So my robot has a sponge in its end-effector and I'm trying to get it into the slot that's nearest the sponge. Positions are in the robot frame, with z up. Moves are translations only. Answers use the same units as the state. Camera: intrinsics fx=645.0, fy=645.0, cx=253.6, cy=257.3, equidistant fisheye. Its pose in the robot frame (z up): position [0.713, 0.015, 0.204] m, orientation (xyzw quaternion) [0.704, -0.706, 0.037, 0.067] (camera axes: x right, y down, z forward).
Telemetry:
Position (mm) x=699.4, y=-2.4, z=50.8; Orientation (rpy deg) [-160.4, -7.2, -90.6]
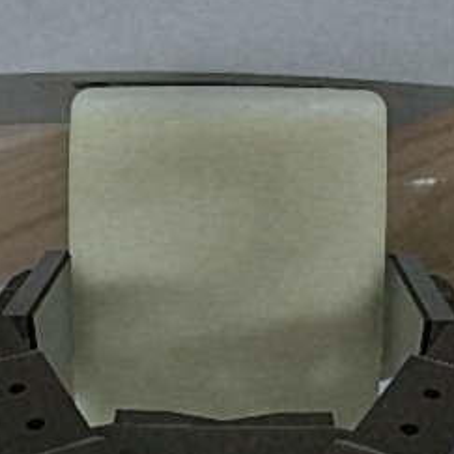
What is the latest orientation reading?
[-160.4, -7.2, -90.6]
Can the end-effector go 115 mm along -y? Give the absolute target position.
x=699.4, y=-117.4, z=50.8
